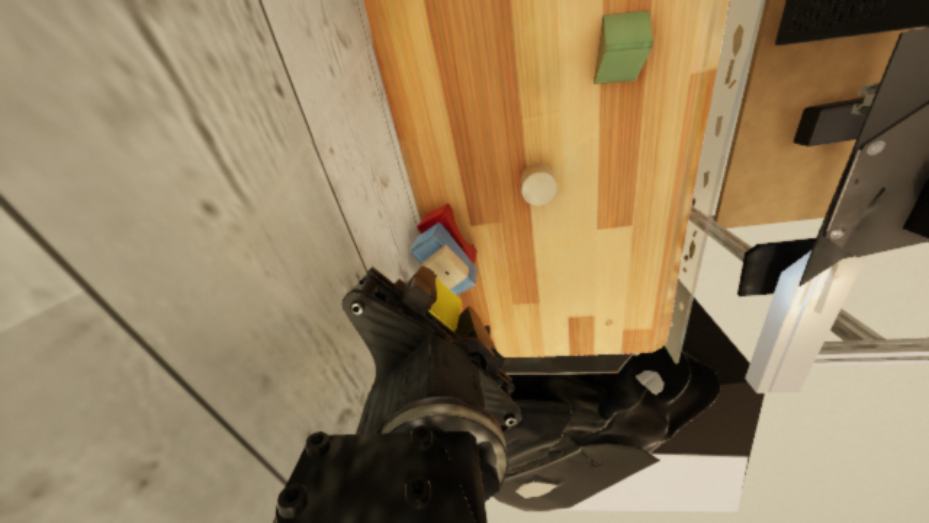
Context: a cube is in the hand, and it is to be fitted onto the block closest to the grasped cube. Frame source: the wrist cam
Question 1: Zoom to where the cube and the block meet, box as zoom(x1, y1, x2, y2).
zoom(370, 220, 520, 370)
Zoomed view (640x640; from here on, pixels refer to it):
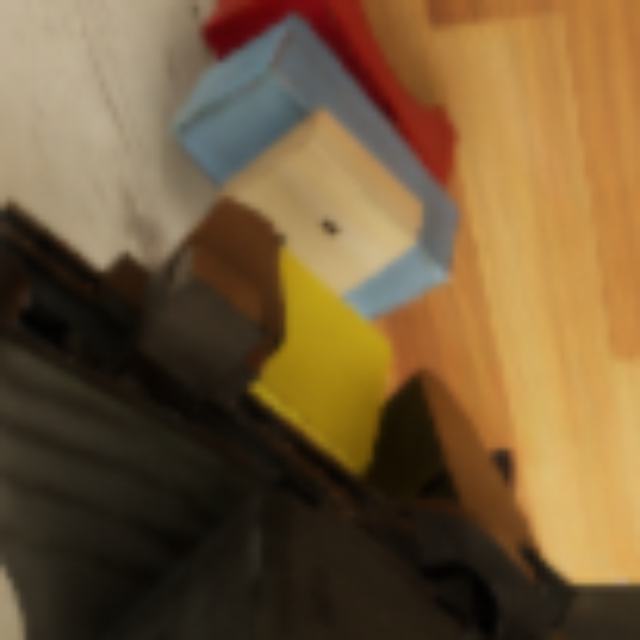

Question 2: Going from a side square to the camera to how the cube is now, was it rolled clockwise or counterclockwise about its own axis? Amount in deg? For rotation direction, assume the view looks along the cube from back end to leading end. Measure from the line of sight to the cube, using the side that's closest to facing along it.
Clockwise, 26.8°

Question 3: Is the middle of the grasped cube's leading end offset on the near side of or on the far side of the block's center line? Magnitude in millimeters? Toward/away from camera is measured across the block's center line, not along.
Near side, 7.2 mm

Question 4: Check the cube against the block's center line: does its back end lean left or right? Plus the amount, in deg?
Left, 0.9°

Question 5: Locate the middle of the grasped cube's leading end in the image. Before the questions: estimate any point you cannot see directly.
(273, 334)

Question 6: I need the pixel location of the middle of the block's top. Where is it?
(309, 233)

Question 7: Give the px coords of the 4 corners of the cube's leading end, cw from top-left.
(152, 323), (271, 230), (398, 345), (275, 427)

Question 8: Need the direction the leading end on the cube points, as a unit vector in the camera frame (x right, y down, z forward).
[0.15, -0.51, 0.85]

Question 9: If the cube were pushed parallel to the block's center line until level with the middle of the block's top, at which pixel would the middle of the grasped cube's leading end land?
(319, 204)

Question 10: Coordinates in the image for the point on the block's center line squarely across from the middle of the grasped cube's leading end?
(263, 365)

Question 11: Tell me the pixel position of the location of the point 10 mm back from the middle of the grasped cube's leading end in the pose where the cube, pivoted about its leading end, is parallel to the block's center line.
(259, 373)
